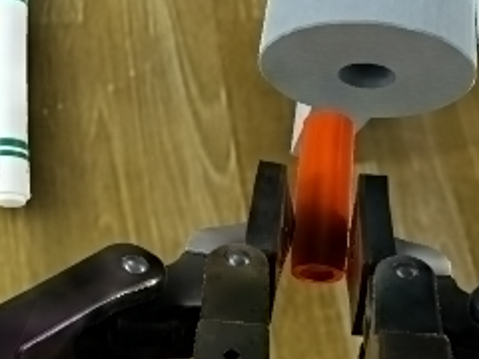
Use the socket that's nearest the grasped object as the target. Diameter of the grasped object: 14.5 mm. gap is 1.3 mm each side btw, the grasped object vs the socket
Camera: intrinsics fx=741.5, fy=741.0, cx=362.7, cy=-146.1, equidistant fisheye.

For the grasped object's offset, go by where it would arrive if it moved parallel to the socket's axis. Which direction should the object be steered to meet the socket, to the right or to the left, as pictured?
It should be steered to the right.
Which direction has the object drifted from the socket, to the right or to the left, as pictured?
It has drifted to the left.
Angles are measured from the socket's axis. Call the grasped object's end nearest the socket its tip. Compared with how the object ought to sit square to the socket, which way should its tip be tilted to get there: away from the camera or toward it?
Toward it
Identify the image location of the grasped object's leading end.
[328, 125]
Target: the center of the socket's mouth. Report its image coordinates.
[366, 76]
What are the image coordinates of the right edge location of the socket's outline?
[396, 78]
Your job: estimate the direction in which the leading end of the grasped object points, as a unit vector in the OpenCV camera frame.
[0.03, -0.57, 0.82]
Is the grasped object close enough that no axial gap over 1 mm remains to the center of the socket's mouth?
No
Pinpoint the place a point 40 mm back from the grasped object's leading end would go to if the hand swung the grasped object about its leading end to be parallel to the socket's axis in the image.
[315, 262]
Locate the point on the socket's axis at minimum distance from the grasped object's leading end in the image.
[363, 127]
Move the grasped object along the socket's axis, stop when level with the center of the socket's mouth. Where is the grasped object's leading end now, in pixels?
[333, 74]
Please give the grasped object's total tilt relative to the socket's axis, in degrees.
12 degrees
